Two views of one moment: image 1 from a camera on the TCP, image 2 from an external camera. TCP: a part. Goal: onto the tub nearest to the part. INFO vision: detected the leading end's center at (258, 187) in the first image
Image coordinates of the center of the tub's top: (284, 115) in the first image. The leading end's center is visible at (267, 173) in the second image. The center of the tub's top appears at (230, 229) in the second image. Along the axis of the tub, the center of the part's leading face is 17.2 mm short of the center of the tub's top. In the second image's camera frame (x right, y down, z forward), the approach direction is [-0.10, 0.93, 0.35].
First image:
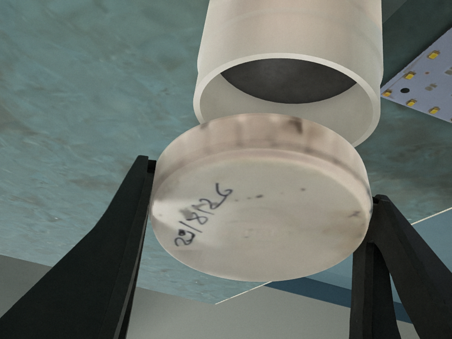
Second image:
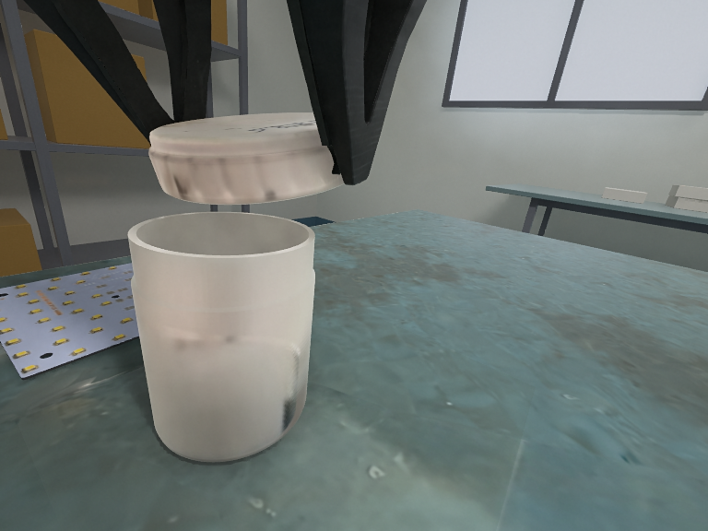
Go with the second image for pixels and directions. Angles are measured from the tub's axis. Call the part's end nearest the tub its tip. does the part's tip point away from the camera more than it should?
yes
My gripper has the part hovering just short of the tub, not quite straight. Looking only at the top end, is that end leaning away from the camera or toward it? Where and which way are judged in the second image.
Toward the camera.
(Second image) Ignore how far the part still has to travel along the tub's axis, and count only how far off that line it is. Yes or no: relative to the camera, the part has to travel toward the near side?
Yes
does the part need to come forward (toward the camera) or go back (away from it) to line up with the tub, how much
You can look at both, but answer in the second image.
forward, 9.2 mm
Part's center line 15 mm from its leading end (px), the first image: (258, 230)
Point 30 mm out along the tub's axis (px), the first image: (275, 210)
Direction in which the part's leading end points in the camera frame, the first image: [0.04, -0.76, 0.64]
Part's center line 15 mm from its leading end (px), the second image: (258, 124)
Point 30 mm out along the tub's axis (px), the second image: (227, 126)
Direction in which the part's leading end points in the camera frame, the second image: [0.03, 0.86, 0.51]
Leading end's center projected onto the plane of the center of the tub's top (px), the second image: (266, 223)
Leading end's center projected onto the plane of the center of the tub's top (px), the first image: (263, 138)
